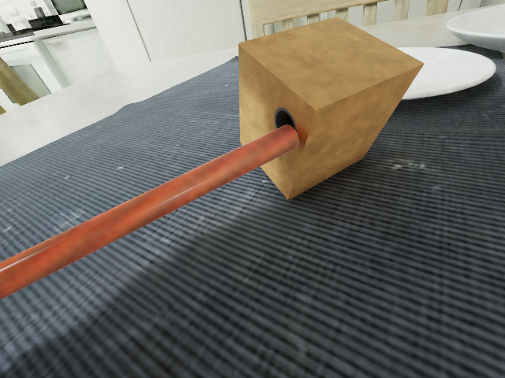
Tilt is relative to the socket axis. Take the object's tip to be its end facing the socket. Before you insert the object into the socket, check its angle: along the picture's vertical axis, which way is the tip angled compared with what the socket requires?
Up

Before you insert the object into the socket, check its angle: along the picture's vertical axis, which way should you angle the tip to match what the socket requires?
Down

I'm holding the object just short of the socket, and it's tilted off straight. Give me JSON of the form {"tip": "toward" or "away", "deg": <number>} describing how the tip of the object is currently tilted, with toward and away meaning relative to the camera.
{"tip": "toward", "deg": 6}

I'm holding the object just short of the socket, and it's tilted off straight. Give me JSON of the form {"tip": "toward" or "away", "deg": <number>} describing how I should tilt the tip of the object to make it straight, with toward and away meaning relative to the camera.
{"tip": "away", "deg": 6}

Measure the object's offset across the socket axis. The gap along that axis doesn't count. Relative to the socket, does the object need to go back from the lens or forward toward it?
Back from the lens, 5.6 mm.

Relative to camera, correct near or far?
Far

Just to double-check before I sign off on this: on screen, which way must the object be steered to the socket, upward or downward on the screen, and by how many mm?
Upward, 4.1 mm
